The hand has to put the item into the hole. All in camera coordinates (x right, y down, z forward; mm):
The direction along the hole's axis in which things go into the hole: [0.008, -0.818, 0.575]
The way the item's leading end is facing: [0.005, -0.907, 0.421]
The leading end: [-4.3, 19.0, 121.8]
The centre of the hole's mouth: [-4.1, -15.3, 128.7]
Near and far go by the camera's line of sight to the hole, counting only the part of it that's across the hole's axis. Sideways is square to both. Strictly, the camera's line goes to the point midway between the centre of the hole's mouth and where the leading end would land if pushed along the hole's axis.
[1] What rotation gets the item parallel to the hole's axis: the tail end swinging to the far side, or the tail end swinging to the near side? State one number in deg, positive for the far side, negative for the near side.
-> -10
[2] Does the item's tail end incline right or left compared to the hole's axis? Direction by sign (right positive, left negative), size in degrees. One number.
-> 1
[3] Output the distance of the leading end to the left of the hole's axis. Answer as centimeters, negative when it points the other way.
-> -0.07
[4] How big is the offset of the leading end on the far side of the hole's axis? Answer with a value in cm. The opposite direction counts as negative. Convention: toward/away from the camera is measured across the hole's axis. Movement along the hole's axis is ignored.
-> 1.41
